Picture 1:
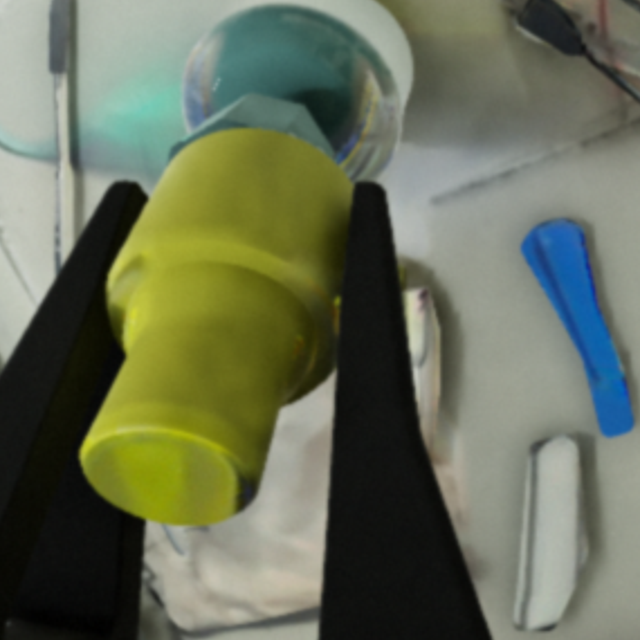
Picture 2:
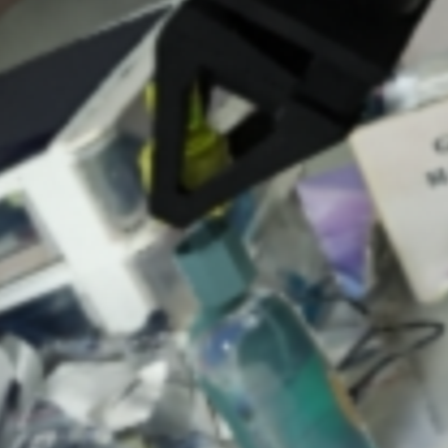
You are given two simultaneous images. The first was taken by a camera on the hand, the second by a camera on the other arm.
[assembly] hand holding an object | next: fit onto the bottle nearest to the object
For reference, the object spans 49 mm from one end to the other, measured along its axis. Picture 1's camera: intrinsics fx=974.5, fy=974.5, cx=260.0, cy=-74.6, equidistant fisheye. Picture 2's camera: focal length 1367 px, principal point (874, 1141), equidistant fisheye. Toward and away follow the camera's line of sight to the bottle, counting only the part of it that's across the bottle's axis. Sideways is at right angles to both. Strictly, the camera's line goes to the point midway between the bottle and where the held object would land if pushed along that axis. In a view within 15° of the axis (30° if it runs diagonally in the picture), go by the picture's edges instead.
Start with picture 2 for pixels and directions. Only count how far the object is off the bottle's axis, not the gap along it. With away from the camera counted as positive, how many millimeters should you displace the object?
-5 mm
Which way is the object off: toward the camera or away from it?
Away from the camera, 5 mm.
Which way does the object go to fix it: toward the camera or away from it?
Toward the camera, 5 mm.
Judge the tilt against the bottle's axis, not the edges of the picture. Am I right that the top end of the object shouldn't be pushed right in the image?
Yes
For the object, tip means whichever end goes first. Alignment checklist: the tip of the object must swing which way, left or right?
right
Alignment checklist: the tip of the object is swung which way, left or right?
left
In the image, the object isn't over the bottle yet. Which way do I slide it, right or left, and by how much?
Left, 3 mm
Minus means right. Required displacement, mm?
3 mm
